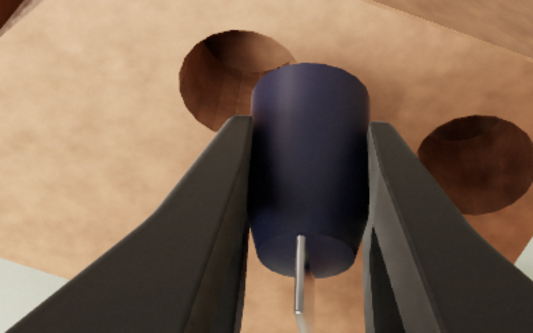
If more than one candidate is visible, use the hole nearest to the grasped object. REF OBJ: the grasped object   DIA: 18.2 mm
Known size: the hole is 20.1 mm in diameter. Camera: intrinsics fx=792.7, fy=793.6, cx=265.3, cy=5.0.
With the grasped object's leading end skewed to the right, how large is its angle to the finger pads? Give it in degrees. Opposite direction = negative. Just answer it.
0

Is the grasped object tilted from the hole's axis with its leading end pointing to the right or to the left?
left

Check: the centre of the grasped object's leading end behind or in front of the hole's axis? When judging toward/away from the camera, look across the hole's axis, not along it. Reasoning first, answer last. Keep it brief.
Leading end at (310, 101), hole at (241, 85)
Gap along the axis ≈ 3.8 mm
Pushed straight in, it lands at (310, 88)
Its miss has a component of 5.7 px toward the viewer
Scale that way ≈ 5.36 px/mm
Offset = 5.7 / 5.36 = 1.1 mm
Final answer: in front

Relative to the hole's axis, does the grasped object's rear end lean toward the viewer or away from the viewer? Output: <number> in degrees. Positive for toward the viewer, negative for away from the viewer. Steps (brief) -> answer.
If it were straight, the grasped object would be seen about 32° from end-on
It's seen about 53° from end-on
Its rear end leans 53 - 32 = 21° away from the viewer, so its leading end points toward the viewer
Final answer: -21
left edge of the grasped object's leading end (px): (251, 95)
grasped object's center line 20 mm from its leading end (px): (307, 217)
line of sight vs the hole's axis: 32°
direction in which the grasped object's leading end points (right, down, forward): [0.06, -0.72, 0.70]
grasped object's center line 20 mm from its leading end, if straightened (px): (307, 182)
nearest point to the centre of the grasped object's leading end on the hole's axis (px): (238, 98)
